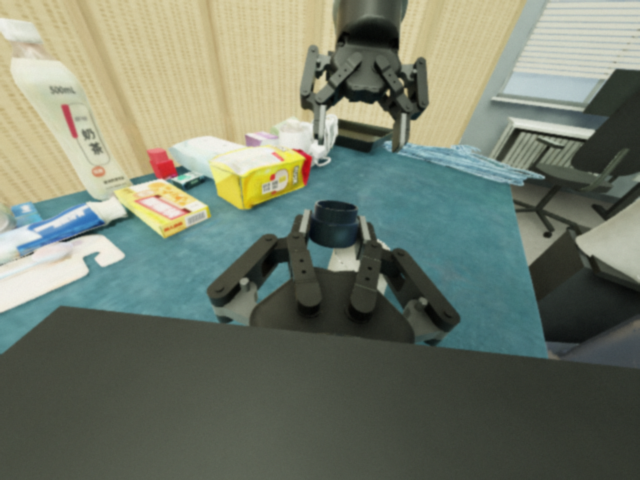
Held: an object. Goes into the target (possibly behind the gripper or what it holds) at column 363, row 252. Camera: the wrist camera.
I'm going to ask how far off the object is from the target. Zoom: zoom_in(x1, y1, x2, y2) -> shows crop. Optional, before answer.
zoom_in(250, 110, 470, 330)
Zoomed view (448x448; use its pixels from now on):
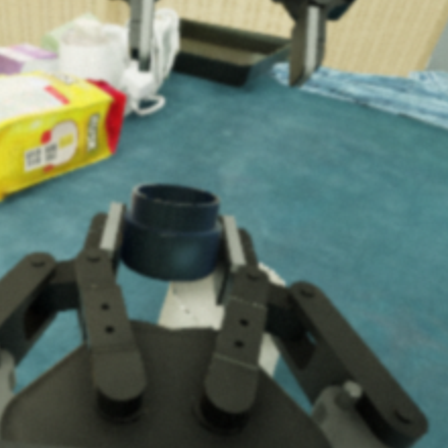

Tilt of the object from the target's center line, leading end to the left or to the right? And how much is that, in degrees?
Right, 3 degrees

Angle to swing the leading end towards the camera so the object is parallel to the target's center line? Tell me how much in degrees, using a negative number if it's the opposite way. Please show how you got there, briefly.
If it were straight, the object would be seen about 51° from end-on
It's seen about 68° from end-on
Its top leans 68 - 51 = 17° further from the camera, so its leading end points nearer to the camera
Answer: -17

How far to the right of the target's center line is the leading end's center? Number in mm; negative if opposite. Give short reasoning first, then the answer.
Leading end at [166, 263], target at [231, 289]
Gap along the axis ≈ 8.8 mm
Pushed straight in, it lands at [164, 278]
Its miss has a component of 67.8 px to the left
Scale that way ≈ 2.26 px/mm
Offset = 67.8 / 2.26 = 30.0 mm
Answer: -30.0

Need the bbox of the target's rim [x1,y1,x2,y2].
[174, 253, 289, 333]

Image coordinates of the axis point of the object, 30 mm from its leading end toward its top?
[176, 195]

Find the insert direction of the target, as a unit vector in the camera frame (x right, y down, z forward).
[-0.09, 0.77, 0.64]

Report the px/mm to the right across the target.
2.3

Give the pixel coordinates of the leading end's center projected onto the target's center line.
[235, 274]
